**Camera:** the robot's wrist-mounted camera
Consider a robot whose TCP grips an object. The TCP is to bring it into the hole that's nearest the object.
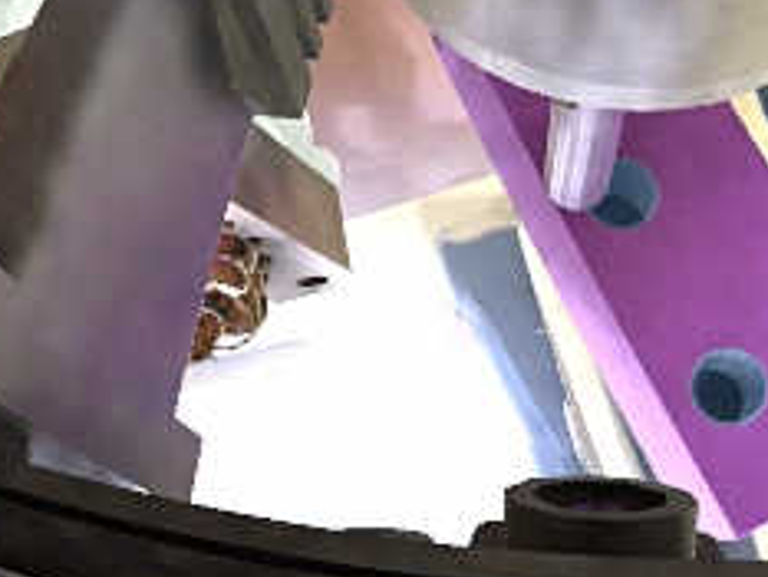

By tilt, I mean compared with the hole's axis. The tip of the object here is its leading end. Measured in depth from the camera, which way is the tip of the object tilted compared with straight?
Toward the camera
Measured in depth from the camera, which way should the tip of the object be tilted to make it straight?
Away from the camera
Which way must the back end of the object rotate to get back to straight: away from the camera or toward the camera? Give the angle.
Toward the camera, 6°
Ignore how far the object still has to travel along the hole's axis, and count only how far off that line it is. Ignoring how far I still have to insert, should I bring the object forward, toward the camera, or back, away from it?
I should bring it back.
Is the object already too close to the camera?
Yes
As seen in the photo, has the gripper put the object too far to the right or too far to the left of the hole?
It has put it too far to the left.
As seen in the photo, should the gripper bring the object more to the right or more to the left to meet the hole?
It should bring it more to the right.
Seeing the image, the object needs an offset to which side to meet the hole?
The right
